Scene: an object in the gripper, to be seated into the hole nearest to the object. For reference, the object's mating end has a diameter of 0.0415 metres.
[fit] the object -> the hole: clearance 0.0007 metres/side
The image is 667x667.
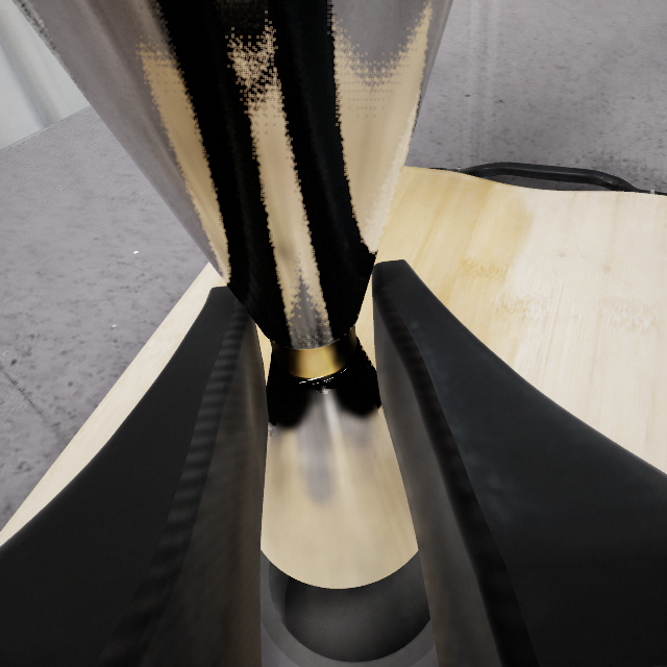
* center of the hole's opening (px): (354,565)
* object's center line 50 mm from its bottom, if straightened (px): (305,344)
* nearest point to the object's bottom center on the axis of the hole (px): (343,519)
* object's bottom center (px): (341,492)

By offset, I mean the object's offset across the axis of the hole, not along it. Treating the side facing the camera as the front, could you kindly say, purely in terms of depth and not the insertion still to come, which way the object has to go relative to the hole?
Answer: Toward the front

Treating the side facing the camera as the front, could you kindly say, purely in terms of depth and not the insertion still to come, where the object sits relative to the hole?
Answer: Behind it
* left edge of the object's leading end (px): (248,515)

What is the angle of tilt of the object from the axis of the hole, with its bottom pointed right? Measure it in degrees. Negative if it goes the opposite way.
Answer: -2

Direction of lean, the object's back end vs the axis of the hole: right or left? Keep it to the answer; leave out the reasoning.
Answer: right
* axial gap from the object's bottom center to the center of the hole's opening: 25.7 mm

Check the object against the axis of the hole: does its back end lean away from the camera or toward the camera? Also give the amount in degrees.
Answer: away, 1°

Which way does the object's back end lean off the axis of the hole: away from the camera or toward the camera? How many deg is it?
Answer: away, 1°
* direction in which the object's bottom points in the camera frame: [0.10, 0.69, 0.72]
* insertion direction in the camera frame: [0.12, 0.67, 0.73]
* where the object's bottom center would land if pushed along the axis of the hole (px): (352,540)
